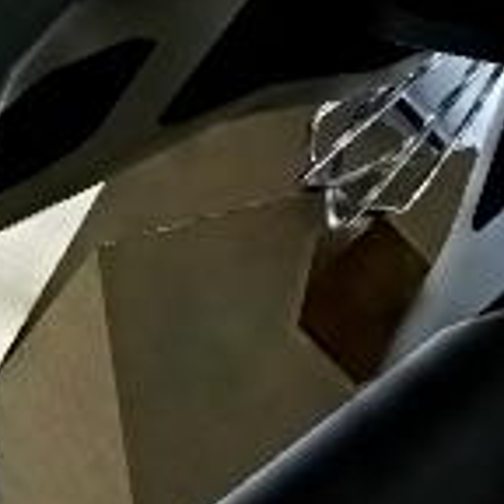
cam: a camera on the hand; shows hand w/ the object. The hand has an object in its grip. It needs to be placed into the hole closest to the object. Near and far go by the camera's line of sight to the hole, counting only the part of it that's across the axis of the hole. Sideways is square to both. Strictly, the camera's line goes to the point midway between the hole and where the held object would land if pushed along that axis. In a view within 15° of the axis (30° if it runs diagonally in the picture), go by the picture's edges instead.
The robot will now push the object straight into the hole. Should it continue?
Not yet. Shift the object 14.5 mm right and 1.4 mm toward the camera. Then push it straight in.
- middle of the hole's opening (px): [370, 296]
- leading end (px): [328, 192]
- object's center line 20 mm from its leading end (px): [393, 128]
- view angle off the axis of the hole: 33 degrees
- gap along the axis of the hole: 4.7 mm
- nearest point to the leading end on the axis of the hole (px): [386, 281]
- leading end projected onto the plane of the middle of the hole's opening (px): [314, 207]
